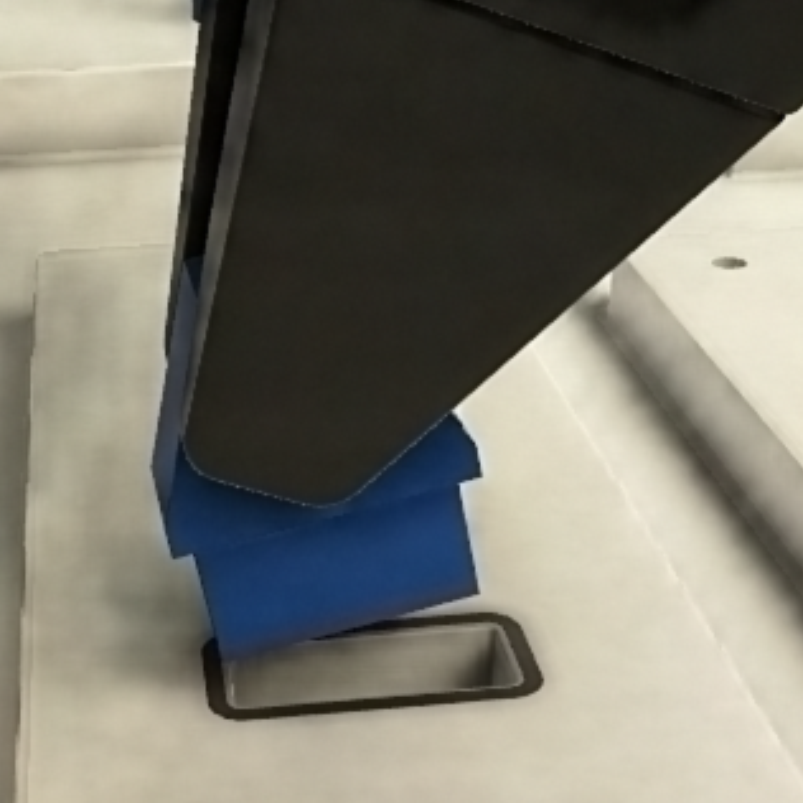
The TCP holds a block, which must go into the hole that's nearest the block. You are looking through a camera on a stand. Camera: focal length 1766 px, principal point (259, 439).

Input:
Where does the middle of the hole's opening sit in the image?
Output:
(369, 663)
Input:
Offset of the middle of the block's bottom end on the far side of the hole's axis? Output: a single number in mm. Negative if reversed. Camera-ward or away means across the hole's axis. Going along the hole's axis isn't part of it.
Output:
0.6
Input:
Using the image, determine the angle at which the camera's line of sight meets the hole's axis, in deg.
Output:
57
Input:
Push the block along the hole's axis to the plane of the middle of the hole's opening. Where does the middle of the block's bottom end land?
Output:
(343, 659)
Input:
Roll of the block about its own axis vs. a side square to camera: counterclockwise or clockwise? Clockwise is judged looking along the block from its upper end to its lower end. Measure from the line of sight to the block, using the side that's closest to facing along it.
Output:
Counterclockwise
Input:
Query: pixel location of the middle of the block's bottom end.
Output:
(342, 604)
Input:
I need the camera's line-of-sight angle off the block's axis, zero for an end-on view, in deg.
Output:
59
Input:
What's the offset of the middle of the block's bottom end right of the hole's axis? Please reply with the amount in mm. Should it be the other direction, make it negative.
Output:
-1.8
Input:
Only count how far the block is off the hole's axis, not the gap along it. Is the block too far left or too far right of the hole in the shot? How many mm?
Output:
Left, 1.8 mm
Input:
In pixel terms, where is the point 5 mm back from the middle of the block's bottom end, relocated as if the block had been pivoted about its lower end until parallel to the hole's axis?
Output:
(341, 541)
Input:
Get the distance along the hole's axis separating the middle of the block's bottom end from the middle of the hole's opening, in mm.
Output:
4.5
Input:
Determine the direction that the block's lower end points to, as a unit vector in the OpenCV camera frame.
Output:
[0.21, 0.88, 0.42]
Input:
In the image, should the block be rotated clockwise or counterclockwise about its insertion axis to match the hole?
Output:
clockwise
